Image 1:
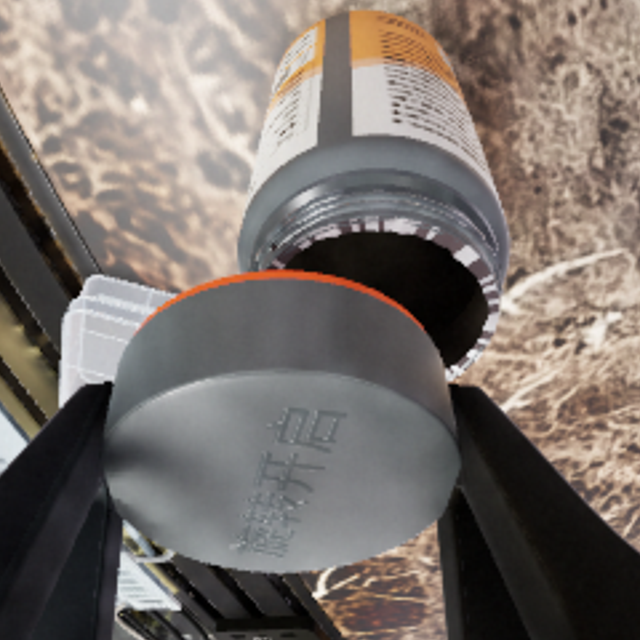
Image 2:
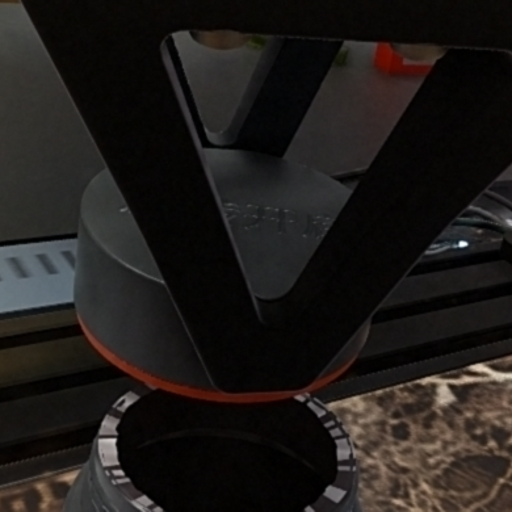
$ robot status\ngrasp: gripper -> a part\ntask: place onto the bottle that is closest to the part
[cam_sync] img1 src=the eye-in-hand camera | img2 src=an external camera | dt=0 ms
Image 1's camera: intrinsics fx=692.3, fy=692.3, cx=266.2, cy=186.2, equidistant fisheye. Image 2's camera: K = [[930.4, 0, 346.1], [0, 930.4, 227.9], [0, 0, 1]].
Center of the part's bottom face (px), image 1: (280, 392)
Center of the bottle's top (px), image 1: (376, 320)
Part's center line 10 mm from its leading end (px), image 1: (280, 443)
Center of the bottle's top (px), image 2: (230, 442)
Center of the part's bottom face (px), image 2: (224, 308)
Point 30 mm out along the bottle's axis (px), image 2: (254, 287)
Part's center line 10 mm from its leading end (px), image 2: (231, 260)
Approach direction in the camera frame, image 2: [-0.18, 0.89, 0.41]
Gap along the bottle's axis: 17 mm
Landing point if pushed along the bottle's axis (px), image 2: (212, 388)
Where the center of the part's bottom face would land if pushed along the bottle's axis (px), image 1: (289, 320)
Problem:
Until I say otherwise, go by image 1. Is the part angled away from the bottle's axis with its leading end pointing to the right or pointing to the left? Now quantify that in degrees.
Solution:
5° left
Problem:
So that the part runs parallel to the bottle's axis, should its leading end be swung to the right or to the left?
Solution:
Right
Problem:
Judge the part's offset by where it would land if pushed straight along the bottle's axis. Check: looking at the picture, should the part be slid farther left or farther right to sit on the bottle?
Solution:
Farther right
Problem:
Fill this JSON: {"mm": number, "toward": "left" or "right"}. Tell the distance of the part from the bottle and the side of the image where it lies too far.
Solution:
{"mm": 15, "toward": "left"}
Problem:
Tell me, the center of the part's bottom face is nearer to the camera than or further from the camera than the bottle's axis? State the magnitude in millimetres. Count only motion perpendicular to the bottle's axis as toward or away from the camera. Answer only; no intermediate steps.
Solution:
1 mm further
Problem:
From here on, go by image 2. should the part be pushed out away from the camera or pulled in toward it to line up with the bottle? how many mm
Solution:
pulled in toward the camera, 15 mm
